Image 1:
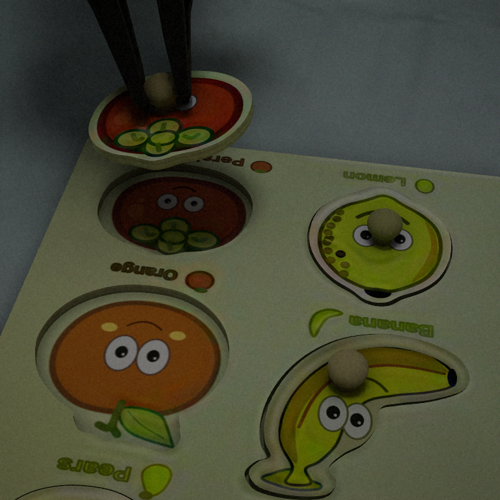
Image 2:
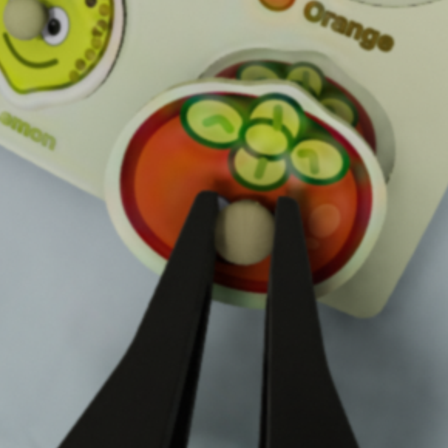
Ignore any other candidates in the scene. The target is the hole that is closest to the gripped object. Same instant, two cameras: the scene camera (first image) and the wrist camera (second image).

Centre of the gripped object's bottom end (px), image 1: (172, 121)
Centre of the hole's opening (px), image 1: (175, 206)
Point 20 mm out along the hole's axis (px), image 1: (173, 162)
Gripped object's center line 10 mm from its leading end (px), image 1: (165, 96)
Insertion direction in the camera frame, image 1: [-0.02, 0.71, 0.70]
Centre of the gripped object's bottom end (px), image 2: (245, 193)
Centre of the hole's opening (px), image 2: (283, 146)
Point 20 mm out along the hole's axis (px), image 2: (265, 172)
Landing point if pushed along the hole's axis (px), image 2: (283, 138)
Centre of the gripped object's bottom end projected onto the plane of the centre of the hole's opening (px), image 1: (176, 209)
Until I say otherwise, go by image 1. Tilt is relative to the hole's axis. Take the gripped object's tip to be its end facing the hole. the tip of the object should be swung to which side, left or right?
left
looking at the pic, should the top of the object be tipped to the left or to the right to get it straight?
right
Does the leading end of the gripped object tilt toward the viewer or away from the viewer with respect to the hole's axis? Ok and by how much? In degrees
1 degree toward
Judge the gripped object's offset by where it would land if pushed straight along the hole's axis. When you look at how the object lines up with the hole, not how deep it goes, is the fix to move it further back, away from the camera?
Yes
